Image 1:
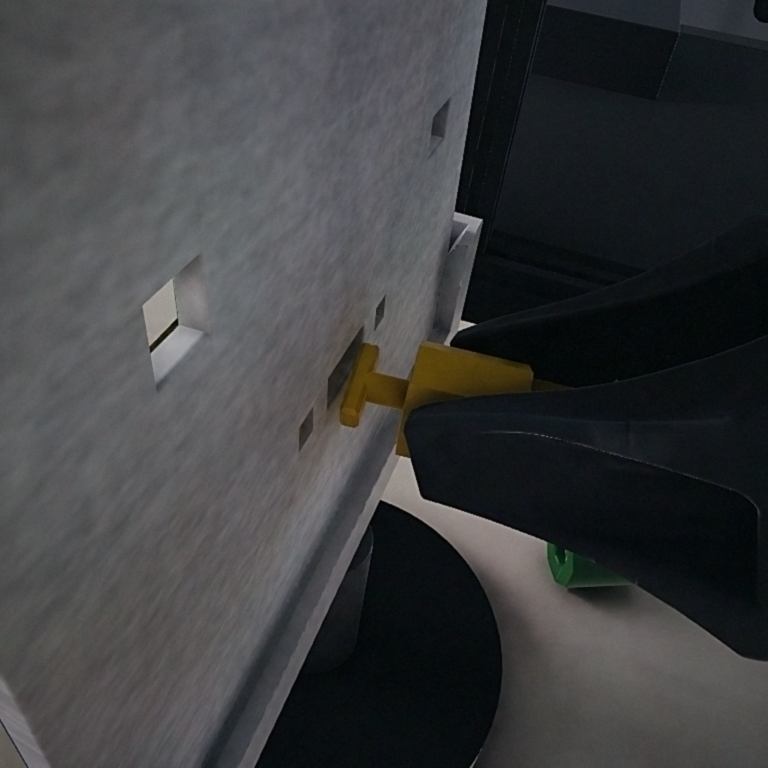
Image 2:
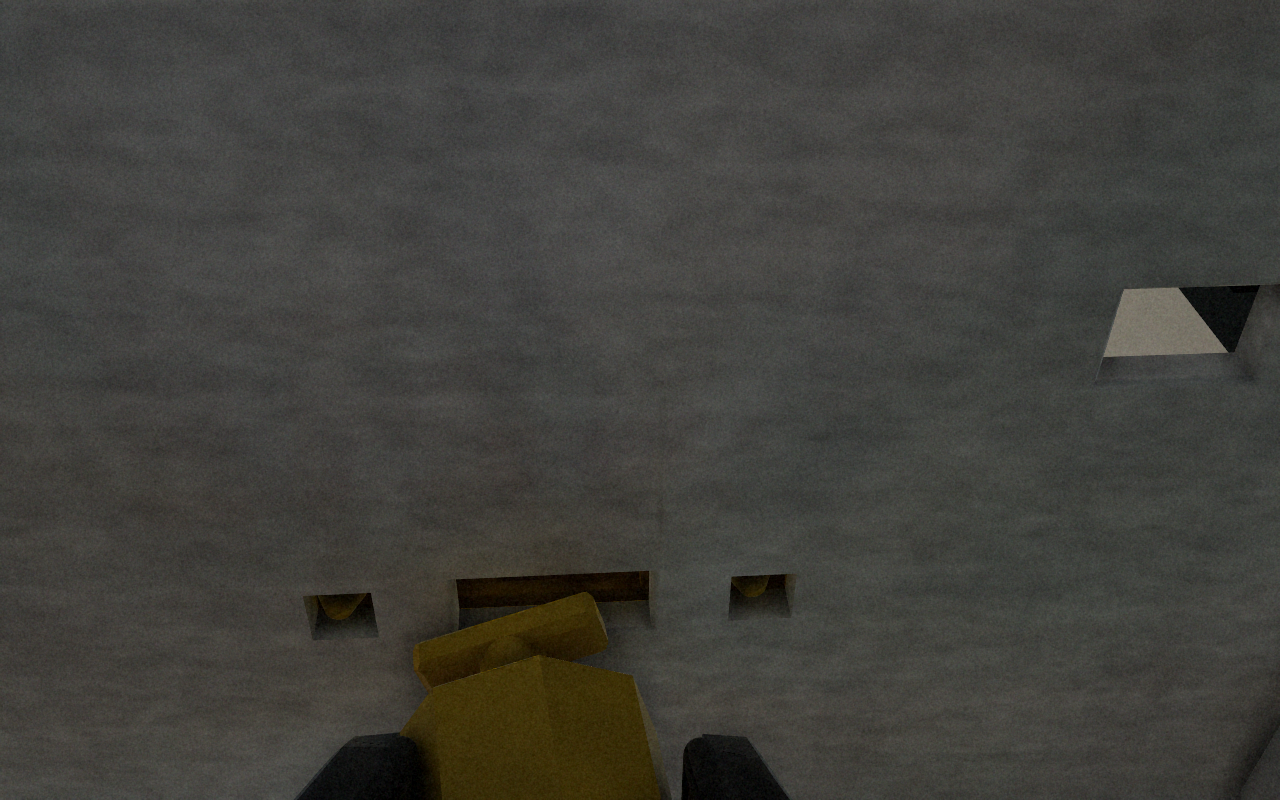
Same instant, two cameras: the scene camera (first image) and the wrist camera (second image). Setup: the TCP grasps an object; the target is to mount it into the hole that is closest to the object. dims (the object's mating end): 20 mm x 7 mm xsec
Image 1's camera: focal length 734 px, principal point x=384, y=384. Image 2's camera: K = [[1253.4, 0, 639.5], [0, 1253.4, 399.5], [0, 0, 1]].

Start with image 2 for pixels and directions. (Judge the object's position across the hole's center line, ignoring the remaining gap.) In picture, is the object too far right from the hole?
No

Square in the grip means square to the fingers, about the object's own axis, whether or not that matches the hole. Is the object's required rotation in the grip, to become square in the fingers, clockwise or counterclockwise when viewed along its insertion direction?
Clockwise

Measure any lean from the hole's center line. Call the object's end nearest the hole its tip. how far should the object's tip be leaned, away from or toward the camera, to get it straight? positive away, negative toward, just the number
+2°

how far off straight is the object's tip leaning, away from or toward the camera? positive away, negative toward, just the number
-2°

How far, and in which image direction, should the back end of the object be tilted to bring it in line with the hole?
7° to the left

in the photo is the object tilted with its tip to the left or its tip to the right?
left

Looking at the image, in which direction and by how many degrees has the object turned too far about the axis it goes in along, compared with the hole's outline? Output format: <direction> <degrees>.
counterclockwise 14

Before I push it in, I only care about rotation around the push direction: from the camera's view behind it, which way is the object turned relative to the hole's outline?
Counterclockwise

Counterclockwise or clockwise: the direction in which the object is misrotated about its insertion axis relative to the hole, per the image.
counterclockwise
